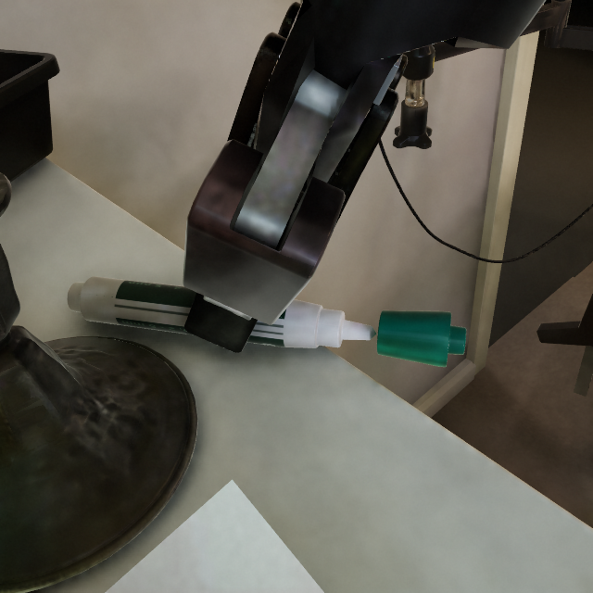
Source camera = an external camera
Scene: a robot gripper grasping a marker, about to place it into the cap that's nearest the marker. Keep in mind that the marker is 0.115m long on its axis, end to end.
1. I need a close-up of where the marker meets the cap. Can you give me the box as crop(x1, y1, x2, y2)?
crop(280, 270, 410, 400)
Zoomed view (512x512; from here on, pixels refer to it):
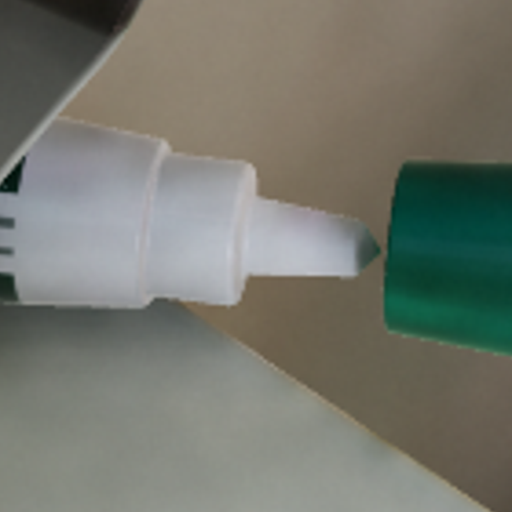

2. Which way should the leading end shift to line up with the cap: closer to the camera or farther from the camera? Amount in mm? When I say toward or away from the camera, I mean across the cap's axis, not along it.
Hard to tell from this view: probably between 16.0 mm closer and 1.0 mm closer. A closer look or another angle would help.

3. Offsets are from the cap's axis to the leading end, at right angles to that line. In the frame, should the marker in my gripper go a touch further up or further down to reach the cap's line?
up

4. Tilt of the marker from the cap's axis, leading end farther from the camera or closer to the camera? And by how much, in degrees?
farther, 1°

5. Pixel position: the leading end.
(382, 251)

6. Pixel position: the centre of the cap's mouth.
(394, 245)

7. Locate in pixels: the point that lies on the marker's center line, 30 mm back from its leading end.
(48, 210)

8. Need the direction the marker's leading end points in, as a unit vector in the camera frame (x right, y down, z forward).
[0.97, 0.11, -0.20]

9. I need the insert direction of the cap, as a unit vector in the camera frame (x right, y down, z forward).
[0.97, 0.09, -0.22]

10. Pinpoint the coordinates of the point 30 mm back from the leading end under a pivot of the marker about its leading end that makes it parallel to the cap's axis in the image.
(49, 216)

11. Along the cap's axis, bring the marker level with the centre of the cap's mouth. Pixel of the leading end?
(396, 252)
